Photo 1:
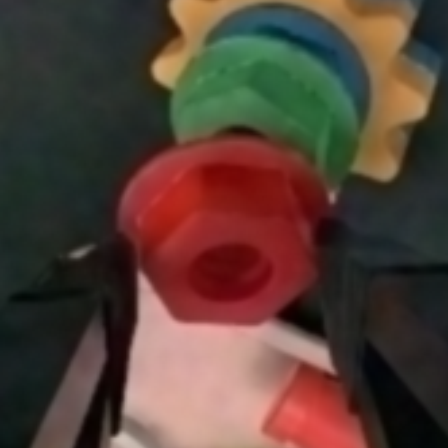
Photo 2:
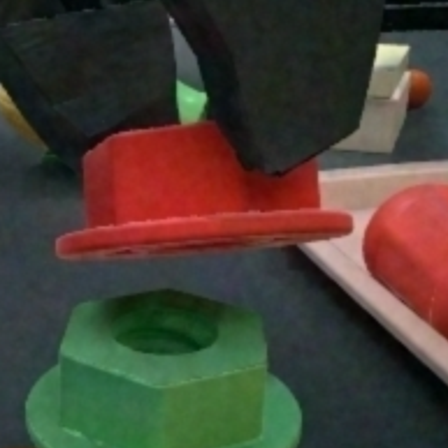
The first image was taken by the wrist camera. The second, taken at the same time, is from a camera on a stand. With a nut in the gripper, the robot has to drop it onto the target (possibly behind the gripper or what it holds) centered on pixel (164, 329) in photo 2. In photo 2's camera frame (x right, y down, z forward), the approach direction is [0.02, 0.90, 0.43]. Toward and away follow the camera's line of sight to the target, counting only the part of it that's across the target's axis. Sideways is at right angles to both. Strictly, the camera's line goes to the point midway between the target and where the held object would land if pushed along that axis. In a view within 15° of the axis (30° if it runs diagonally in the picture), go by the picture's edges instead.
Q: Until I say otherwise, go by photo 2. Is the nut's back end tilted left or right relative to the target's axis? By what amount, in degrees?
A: left, 6°

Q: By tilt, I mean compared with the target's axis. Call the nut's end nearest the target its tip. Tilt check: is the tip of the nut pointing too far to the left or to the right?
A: right

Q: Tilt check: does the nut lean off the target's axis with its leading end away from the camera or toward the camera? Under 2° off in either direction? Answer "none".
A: toward

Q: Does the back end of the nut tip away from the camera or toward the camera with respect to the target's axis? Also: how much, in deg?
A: away, 23°

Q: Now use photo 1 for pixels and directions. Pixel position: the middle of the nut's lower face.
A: [224, 216]

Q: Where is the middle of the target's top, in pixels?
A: [242, 159]

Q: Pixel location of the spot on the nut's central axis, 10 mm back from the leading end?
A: [229, 261]

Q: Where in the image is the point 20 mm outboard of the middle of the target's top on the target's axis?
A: [200, 229]

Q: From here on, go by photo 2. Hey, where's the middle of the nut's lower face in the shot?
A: [201, 247]

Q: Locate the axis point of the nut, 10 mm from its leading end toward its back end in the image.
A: [195, 163]

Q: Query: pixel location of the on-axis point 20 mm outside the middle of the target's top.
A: [169, 168]

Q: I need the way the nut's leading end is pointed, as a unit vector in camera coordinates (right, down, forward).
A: [0.07, 1.00, 0.02]

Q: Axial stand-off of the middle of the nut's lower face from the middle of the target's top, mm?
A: 10 mm

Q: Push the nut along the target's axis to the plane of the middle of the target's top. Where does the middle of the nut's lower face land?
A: [197, 321]

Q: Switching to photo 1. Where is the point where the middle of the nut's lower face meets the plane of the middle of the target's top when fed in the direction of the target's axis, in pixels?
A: [243, 184]
